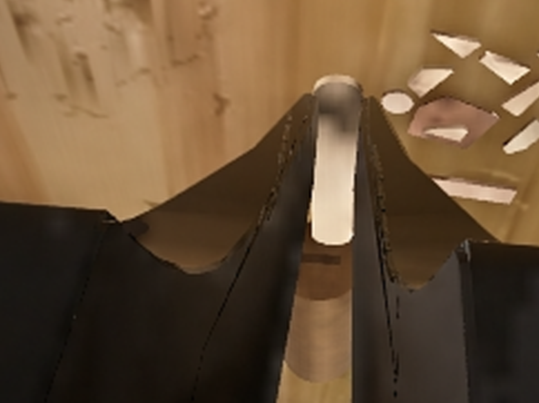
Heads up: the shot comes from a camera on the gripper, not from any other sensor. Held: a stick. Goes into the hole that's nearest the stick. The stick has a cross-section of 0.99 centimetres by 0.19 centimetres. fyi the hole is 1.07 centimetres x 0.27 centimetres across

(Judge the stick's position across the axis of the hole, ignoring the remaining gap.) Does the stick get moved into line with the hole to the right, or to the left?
left
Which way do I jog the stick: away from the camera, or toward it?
away
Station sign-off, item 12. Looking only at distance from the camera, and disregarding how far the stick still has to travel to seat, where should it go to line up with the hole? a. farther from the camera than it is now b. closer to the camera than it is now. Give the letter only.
a
